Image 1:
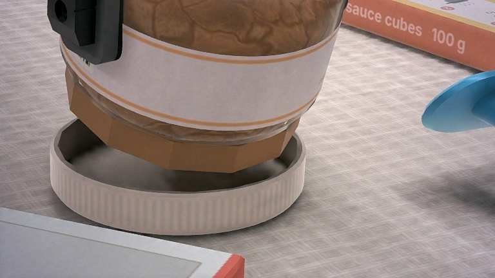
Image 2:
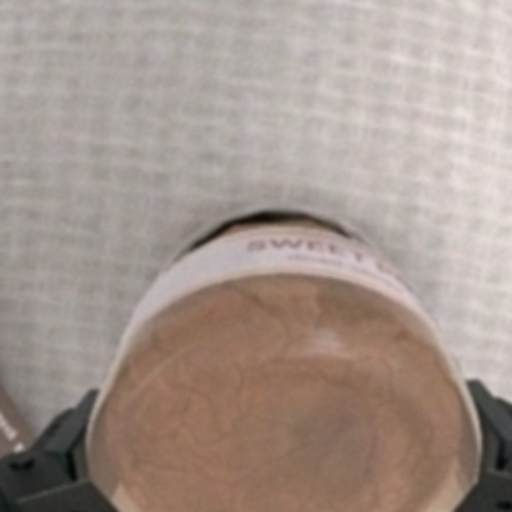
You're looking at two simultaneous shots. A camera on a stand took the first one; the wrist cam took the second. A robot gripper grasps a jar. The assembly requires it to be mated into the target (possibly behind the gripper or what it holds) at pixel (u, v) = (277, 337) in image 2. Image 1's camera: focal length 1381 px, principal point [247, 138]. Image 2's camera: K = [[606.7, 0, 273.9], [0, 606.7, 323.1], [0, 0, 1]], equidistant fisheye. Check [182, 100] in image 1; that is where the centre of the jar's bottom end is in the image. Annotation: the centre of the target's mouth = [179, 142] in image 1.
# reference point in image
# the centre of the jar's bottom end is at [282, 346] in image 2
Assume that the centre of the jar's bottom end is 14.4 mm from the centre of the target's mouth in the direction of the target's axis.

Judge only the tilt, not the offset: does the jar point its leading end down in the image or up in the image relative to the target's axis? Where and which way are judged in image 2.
Up
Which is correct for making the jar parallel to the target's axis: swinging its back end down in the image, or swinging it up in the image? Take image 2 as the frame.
Up
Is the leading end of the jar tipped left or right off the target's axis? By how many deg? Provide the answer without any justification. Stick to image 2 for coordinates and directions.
Right, 0.1°
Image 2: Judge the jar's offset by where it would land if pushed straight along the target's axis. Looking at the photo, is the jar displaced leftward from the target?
No
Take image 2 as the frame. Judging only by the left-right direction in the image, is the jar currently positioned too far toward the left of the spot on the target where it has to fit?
No
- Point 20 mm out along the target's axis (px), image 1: [180, 84]
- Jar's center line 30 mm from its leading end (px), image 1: [200, 20]
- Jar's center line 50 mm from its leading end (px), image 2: [284, 460]
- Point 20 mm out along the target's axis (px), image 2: [278, 352]
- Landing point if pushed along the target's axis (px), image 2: [281, 336]
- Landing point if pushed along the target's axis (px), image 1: [181, 141]
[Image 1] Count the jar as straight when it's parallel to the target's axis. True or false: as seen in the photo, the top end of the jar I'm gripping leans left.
False
